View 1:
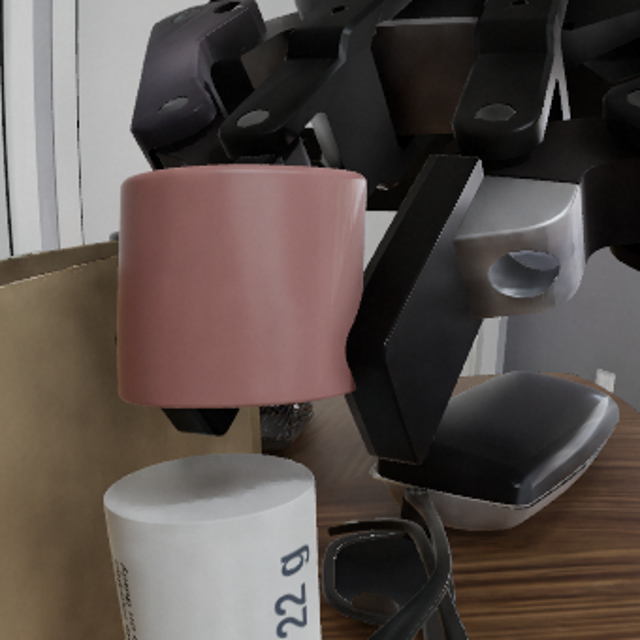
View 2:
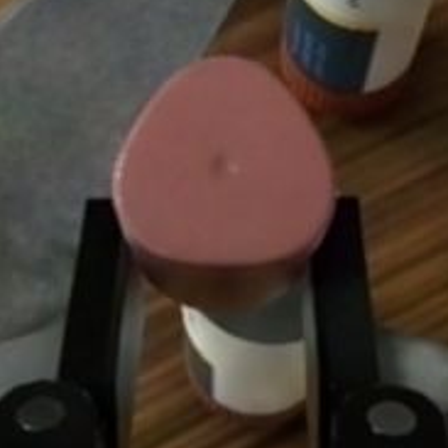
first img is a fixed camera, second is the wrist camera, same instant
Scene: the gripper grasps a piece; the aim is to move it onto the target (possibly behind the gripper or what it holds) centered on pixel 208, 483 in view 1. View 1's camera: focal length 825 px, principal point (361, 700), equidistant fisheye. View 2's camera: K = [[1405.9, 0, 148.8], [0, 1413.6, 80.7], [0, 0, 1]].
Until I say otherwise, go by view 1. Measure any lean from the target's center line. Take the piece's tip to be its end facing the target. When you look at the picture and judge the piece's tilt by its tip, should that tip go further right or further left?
The tip should go further right.

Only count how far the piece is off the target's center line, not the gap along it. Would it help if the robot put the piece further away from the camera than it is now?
Yes

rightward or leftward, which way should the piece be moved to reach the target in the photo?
leftward

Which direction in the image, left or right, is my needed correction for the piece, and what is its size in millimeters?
Left, 4.6 mm

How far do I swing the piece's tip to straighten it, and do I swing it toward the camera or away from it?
2.8°, away from the camera
